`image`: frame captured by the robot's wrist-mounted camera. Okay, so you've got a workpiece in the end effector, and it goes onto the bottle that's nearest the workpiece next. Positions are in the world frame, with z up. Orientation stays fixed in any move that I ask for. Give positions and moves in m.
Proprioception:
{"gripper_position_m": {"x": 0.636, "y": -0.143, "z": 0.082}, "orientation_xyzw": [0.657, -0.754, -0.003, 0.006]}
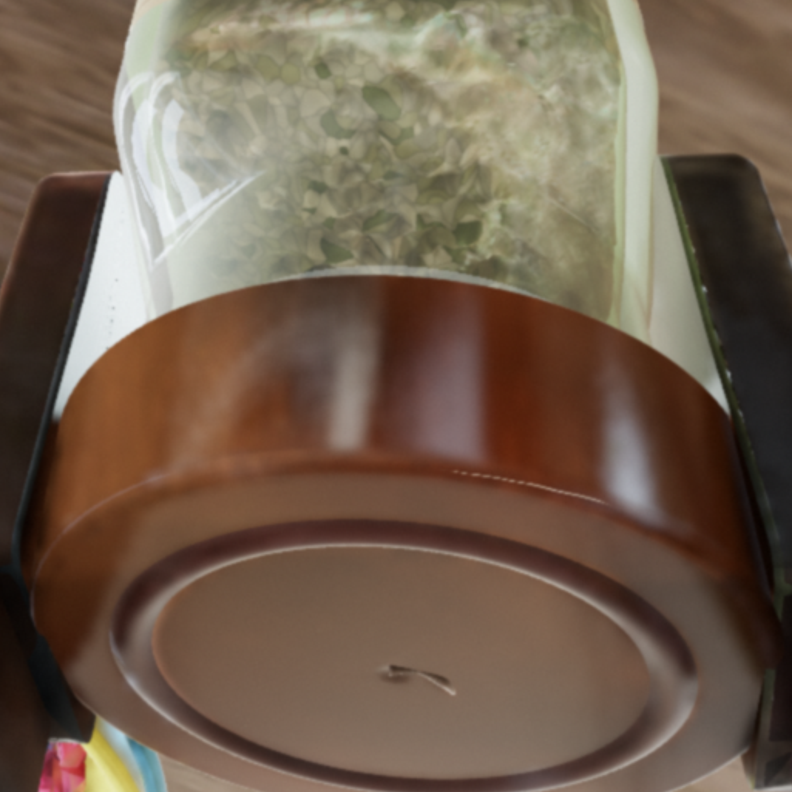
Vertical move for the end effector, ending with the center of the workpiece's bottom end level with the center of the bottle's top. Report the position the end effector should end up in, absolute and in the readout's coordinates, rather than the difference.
{"x": 0.636, "y": -0.143, "z": 0.076}

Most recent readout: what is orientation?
[0.657, -0.754, -0.003, 0.006]

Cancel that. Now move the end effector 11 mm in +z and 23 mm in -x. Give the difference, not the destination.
{"x": -0.023, "y": 0.000, "z": 0.011}
